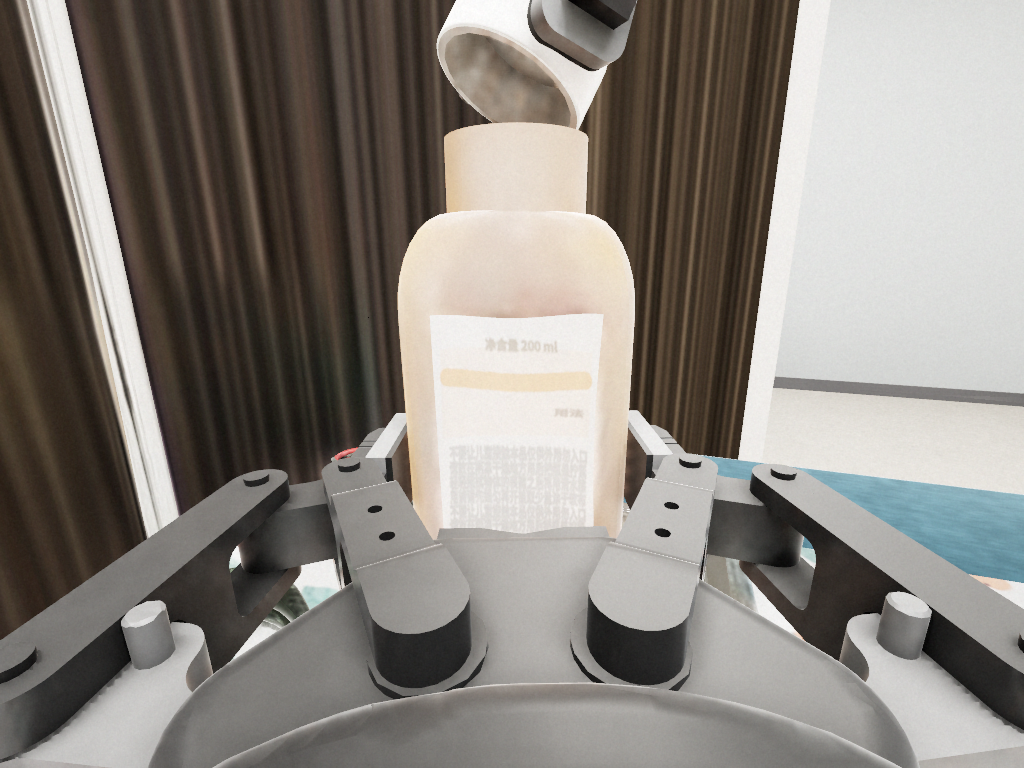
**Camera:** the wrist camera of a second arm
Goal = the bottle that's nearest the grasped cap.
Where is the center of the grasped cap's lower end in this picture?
(507, 92)

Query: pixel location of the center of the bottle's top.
(515, 141)

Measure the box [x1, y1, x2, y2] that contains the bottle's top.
[444, 122, 587, 155]

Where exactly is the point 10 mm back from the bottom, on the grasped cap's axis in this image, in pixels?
(525, 57)

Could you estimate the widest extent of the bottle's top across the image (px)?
144 px

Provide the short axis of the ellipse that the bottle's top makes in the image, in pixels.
33 px

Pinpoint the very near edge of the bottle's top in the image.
(516, 121)

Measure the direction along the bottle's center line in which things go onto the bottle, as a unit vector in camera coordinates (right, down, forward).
[0.01, 0.96, 0.27]

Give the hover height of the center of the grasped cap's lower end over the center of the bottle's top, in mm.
13 mm

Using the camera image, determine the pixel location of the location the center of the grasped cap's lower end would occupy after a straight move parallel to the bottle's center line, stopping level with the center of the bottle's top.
(508, 145)

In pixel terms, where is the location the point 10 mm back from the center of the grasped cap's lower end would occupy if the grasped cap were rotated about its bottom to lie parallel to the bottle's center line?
(507, 48)

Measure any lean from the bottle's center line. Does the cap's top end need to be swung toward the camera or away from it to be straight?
The top end needs to be swung toward the camera.

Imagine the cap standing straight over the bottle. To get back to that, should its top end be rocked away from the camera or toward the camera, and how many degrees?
Toward the camera, 14 degrees.

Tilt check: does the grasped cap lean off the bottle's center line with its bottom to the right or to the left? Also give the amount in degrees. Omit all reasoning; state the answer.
left, 27 deg

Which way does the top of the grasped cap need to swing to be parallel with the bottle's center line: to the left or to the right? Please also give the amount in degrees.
left, 27 deg

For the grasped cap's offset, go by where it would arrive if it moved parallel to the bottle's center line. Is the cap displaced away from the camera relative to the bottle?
Yes
